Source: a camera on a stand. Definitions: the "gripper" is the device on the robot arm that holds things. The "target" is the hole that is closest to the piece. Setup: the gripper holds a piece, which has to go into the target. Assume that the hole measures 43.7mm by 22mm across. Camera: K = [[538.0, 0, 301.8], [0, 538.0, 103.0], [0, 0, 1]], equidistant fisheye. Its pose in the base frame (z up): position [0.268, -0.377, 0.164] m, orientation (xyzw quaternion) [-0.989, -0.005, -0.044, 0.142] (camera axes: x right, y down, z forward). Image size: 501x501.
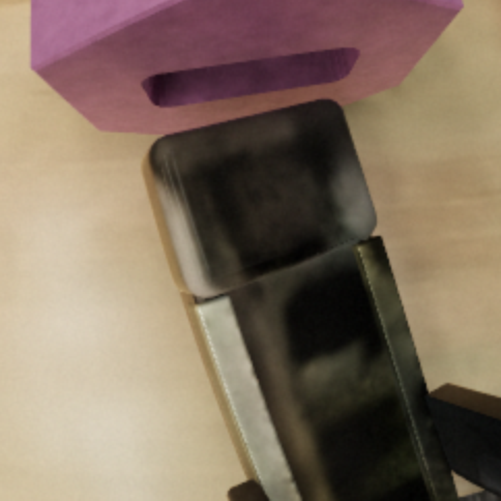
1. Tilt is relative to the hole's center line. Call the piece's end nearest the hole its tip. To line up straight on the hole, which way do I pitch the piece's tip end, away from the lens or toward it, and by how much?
Away from the lens, 5°

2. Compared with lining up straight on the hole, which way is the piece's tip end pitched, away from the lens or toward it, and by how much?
Toward the lens, 5°

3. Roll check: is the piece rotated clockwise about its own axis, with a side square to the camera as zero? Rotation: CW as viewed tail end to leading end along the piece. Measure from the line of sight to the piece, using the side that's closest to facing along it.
Yes

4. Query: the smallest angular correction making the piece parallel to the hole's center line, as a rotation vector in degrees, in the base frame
[-5, -1, -7]

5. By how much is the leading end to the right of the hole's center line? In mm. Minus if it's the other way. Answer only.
-3.9

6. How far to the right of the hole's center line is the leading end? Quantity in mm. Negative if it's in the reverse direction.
-3.9

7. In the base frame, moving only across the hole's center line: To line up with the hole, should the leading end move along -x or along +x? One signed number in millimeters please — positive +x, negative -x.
+3.9

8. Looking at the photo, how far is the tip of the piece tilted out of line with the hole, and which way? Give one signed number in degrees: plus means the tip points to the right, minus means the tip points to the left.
-7°

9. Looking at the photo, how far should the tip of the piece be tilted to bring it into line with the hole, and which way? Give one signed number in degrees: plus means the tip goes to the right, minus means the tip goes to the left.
7°

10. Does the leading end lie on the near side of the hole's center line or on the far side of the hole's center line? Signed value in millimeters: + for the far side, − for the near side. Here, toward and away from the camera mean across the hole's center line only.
-4.0

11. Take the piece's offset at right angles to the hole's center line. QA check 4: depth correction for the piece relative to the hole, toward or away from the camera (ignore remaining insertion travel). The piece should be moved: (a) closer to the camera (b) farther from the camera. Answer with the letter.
b

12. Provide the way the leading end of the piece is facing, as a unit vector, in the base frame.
[-0.30, 0.95, 0.09]

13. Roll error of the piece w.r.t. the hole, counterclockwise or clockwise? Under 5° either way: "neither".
Clockwise

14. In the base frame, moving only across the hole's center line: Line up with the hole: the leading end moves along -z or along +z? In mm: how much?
-z, 3.9 mm

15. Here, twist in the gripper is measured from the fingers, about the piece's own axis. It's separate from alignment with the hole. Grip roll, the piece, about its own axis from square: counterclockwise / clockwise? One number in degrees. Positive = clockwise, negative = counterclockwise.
+7

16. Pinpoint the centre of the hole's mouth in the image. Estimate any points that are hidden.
(252, 78)

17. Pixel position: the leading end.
(239, 121)

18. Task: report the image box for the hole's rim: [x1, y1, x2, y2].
[136, 44, 365, 109]

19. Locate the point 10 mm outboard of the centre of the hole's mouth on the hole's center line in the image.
(259, 125)

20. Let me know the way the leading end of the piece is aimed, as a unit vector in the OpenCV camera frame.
[-0.30, -0.94, 0.16]

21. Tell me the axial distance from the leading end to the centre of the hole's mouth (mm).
9.4 mm

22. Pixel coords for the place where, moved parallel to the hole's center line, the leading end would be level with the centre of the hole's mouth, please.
(232, 75)

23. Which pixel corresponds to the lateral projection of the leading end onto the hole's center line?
(259, 122)
